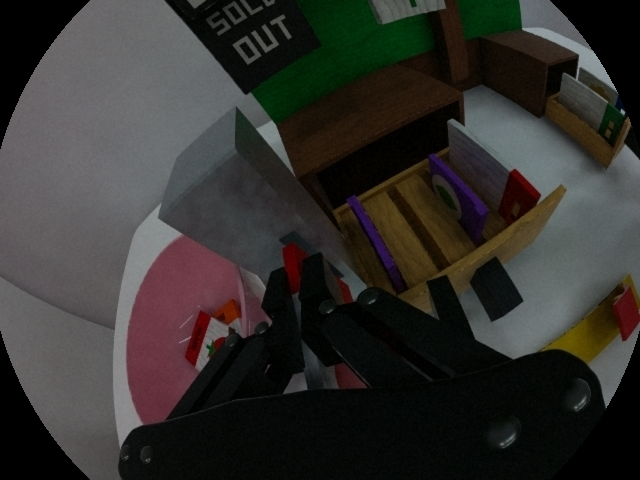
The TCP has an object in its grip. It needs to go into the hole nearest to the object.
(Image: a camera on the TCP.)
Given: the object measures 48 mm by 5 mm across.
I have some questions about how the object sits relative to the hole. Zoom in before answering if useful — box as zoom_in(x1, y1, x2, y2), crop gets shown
zoom_in(240, 190, 510, 460)
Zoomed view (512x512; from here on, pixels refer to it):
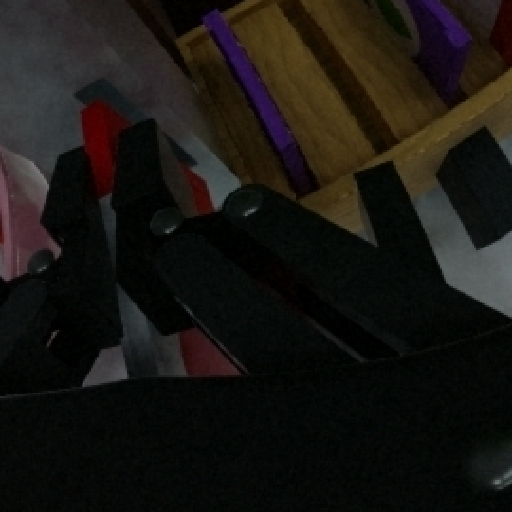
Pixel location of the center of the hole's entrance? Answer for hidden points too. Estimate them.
(148, 136)
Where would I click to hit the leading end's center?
(153, 152)
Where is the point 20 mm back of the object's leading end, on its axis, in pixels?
(175, 233)
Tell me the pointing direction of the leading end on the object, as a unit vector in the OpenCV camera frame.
[-0.22, -0.75, 0.62]
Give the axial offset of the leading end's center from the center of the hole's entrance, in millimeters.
3.5
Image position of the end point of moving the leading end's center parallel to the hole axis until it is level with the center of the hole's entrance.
(149, 139)
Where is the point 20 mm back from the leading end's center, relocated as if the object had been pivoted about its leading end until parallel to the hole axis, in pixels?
(182, 232)
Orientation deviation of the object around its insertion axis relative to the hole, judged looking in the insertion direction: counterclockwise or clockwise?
counterclockwise
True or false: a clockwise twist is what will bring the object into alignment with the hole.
True
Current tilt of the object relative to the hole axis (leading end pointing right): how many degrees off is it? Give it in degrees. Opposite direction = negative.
4
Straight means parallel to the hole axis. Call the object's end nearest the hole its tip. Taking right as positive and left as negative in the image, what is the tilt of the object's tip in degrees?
4°
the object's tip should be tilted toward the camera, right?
yes
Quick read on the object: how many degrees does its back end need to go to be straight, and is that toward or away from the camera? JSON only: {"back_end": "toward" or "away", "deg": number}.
{"back_end": "away", "deg": 2}
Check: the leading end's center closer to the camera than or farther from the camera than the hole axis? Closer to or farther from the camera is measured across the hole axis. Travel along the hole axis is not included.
farther
